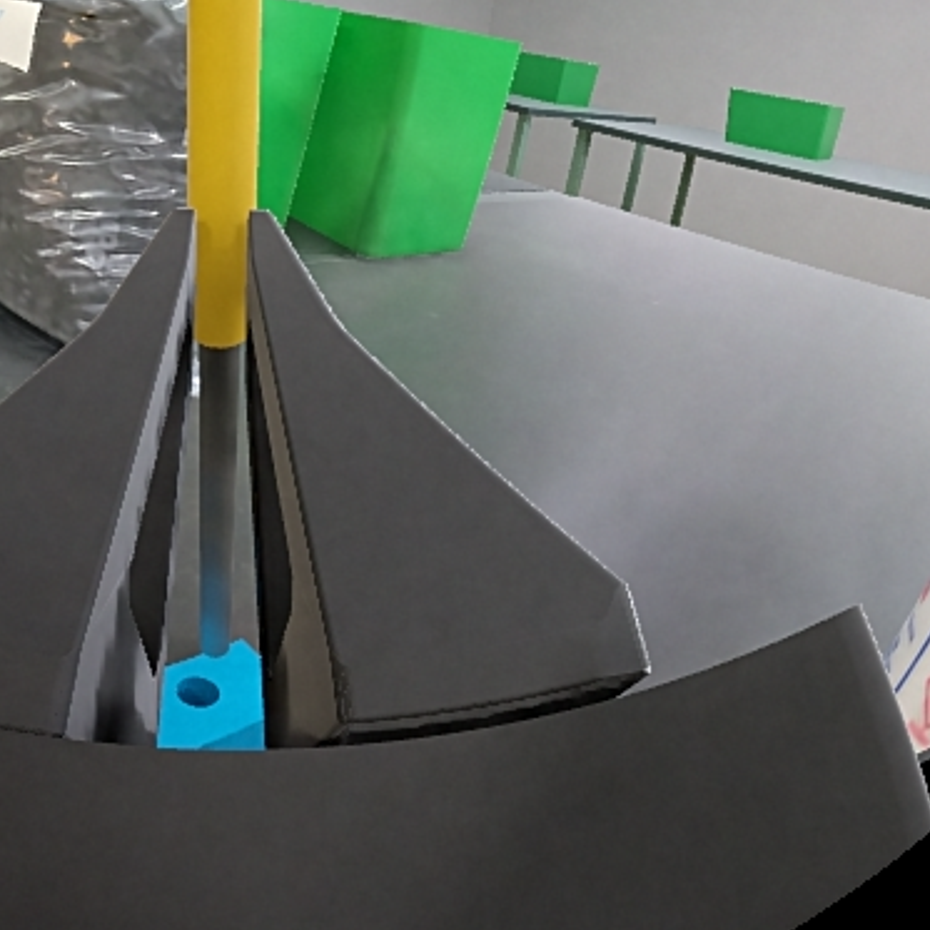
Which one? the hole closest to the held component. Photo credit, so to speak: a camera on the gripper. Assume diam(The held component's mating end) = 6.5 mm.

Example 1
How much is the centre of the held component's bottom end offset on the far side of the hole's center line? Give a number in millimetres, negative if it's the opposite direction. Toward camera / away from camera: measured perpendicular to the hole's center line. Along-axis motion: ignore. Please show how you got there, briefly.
Bottom at [215, 648], hole at [197, 692]
Gap along the axis ≈ 20.6 mm
Pushed straight in, it lands at [200, 696]
Its miss has a component of 4.1 px nearer to the camera
Scale that way ≈ 2.88 px/mm
Offset = 4.1 / 2.88 = 1.4 mm
Answer: -1.4
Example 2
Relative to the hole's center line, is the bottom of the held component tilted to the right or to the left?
Right
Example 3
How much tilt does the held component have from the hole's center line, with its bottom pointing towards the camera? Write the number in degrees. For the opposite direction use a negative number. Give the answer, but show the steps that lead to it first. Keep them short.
Bottom at [215, 648]
50 mm back along its center line: [217, 513]
If it were straight, that would be at [260, 491]
The difference has a component of 26.1 px nearer to the camera
At about 2.96 px/mm, that's 26.1 / 2.96 = 8.8 mm
Its top leans asin(8.8 / 50) = 10° that way, so its bottom points further from the camera
Answer: -10
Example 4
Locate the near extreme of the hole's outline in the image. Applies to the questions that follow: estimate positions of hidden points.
[193, 706]
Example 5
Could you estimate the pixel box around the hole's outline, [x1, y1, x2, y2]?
[176, 676, 219, 707]
